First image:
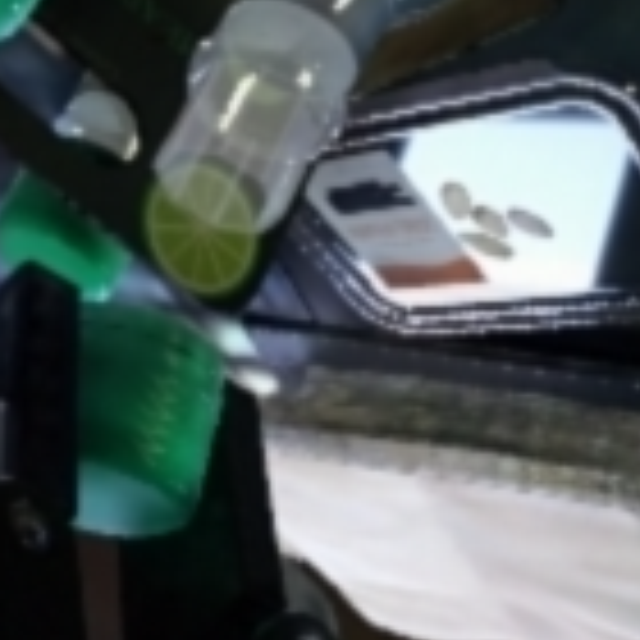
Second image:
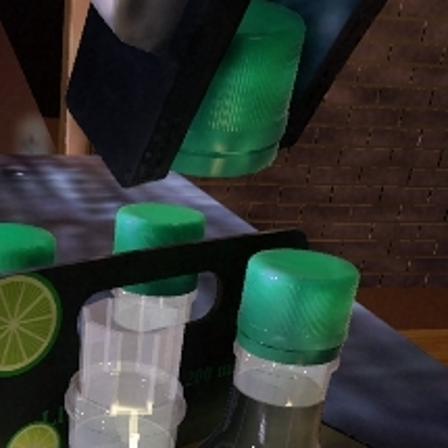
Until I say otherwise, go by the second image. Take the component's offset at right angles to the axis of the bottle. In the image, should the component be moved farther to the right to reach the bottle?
No

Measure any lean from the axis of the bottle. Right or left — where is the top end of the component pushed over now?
It is pushed over to the right.

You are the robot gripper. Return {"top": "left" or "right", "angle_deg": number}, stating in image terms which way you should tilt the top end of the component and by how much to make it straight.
{"top": "left", "angle_deg": 2}

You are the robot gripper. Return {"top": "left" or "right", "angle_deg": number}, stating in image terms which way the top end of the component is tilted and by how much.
{"top": "right", "angle_deg": 2}

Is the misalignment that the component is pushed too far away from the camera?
No

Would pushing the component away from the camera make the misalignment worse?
No

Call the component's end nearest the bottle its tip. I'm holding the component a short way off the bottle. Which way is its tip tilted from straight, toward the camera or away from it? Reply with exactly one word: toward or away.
away

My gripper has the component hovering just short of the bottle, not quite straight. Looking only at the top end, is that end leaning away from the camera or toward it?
Toward the camera.
